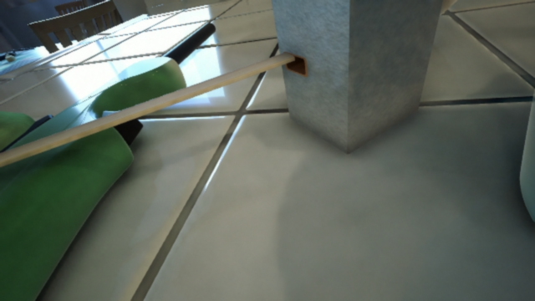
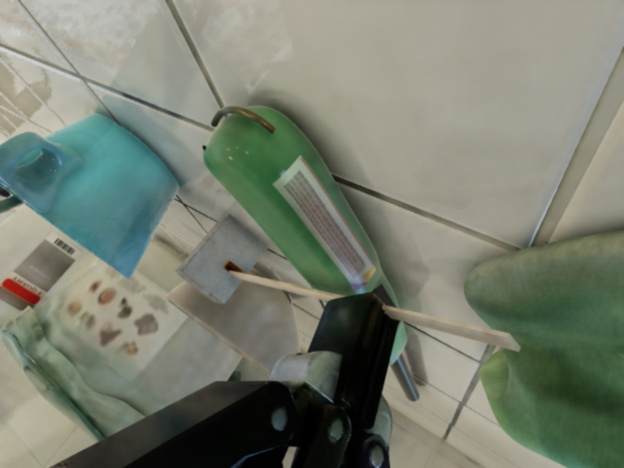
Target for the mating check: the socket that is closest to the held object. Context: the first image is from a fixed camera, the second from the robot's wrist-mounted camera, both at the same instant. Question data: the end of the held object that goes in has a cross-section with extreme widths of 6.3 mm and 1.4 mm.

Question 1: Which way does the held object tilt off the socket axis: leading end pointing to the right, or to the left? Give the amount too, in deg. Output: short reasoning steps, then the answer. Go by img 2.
Leading end at [233, 274]
50 mm back along its center line: [269, 283]
If it were straight, that would be at [257, 273]
The difference has a component of 13.5 px to the right
At about 1.93 px/mm, that's 13.5 / 1.93 = 7.0 mm
Its rear end leans asin(7.0 / 50) = 8° that way, so its leading end points to the left
Final answer: Left, 8°
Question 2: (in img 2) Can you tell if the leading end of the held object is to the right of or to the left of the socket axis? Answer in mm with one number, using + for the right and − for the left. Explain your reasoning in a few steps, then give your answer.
Leading end at [233, 274], socket at [233, 269]
Gap along the axis ≈ 0.5 mm
Pushed straight in, it lands at [232, 274]
Its miss has a component of 0.5 px to the left
Scale that way ≈ 1.63 px/mm
Offset = 0.5 / 1.63 = 0.3 mm
Final answer: -0.3
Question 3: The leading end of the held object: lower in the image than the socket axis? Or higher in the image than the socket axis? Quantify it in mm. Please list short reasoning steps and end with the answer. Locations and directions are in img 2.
Leading end at [233, 274], socket at [233, 269]
Gap along the axis ≈ 0.5 mm
Pushed straight in, it lands at [232, 274]
Its miss has a component of 4.8 px toward the bottom of the picture
Scale that way ≈ 1.66 px/mm
Offset = 4.8 / 1.66 = 2.9 mm
Final answer: Lower, 2.9 mm
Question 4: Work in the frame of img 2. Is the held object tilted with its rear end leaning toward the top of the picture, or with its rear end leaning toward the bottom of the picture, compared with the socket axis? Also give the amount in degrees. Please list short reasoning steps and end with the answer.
Leading end at [233, 274]
50 mm back along its center line: [269, 283]
If it were straight, that would be at [257, 273]
The difference has a component of 10.0 px toward the bottom of the picture
At about 2.02 px/mm, that's 10.0 / 2.02 = 5.0 mm
Its rear end leans asin(5.0 / 50) = 6° that way, so its leading end points toward the top of the picture
Final answer: Down, 6°
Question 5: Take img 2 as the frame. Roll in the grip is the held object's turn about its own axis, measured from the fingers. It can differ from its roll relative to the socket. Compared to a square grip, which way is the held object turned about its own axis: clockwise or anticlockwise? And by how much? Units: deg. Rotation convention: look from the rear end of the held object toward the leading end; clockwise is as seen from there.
Clockwise, 1°
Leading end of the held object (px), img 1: [290, 56]
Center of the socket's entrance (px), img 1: [295, 64]
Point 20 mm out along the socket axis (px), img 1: [242, 87]
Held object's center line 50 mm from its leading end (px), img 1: [135, 111]
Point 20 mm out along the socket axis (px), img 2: [241, 268]
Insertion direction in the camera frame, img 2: [-0.41, 0.10, 0.91]
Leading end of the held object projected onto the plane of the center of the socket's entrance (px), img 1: [291, 55]
